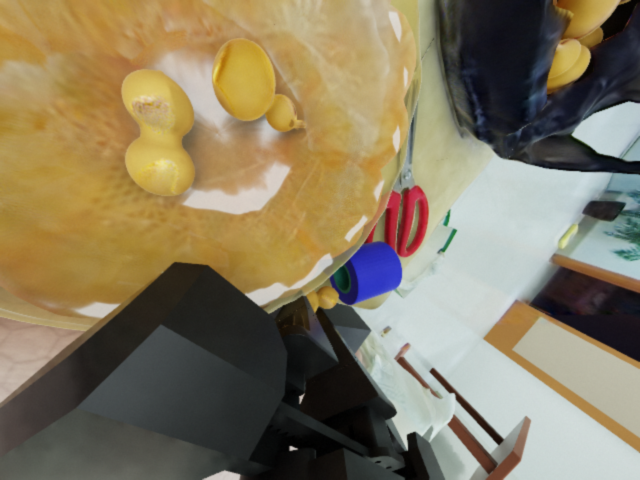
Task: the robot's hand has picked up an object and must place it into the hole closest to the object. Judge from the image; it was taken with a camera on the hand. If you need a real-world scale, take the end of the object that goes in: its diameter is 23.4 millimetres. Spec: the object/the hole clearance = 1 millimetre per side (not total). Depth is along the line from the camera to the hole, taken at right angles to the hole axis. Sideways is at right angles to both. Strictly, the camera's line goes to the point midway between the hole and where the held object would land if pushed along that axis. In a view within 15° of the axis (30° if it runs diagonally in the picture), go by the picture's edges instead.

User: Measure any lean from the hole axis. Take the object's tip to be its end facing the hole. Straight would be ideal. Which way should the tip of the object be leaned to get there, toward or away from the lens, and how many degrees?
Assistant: Away from the lens, 15°
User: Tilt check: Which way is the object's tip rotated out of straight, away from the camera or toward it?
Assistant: The tip is rotated 15° toward the camera.
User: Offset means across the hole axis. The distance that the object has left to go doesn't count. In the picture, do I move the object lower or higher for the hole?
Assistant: Move it higher in the picture.
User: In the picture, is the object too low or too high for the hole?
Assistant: It's too low in the picture.
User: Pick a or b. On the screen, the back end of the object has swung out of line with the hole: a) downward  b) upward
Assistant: b
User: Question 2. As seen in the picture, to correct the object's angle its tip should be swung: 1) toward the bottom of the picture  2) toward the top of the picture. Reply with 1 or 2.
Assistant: 2
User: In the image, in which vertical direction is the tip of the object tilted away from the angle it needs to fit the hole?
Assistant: Down
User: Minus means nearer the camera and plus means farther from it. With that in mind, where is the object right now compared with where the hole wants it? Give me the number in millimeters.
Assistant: -4.5 mm
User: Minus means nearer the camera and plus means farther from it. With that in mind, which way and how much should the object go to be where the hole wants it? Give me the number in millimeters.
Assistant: +4.5 mm
